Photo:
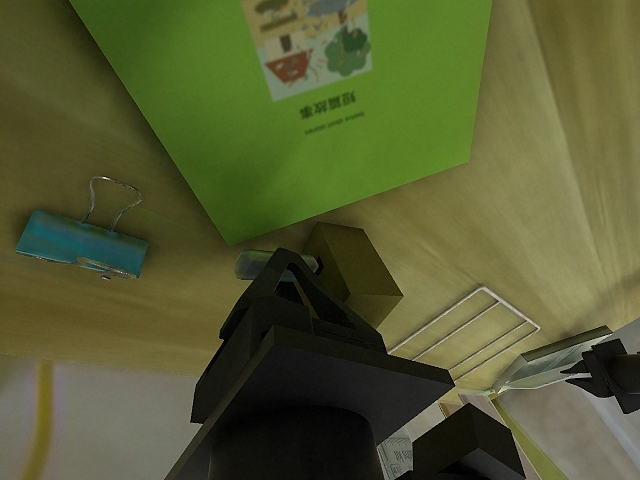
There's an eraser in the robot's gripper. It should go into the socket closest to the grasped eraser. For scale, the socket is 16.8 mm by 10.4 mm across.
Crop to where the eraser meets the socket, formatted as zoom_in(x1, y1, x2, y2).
zoom_in(230, 180, 360, 310)
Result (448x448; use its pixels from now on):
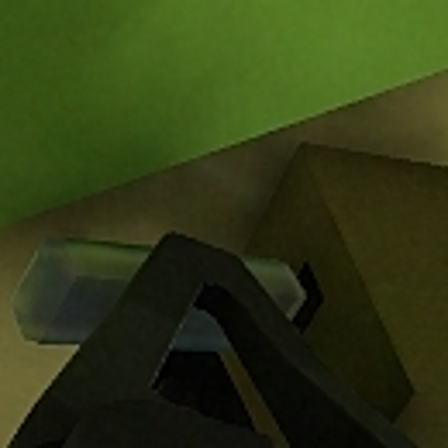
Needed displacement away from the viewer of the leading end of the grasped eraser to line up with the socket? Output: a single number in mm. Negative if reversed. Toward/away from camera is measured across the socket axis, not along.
-1.5
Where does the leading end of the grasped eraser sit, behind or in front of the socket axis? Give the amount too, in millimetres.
1.5 mm behind
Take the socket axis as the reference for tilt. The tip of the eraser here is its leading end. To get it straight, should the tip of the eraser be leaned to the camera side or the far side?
Lean it 10° to the camera side.
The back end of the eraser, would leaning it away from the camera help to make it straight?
Yes
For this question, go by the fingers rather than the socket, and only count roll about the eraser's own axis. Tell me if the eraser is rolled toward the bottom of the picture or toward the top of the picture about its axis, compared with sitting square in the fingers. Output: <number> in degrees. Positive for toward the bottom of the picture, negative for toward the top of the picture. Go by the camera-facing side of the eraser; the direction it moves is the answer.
-1
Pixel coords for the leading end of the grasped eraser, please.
[280, 307]
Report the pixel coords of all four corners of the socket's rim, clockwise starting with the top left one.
[307, 258], [324, 298], [287, 361], [272, 320]
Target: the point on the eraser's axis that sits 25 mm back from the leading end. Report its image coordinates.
[167, 299]
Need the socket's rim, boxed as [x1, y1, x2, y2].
[272, 258, 324, 361]
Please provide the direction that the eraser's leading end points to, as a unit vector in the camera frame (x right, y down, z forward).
[0.76, 0.12, 0.64]
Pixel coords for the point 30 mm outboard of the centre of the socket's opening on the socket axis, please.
[147, 297]
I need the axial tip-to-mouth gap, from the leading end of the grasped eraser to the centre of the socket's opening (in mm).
2.8
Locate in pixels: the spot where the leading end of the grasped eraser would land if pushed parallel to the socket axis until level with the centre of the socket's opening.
[293, 308]
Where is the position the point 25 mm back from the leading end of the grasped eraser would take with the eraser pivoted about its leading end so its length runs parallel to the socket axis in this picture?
[156, 297]
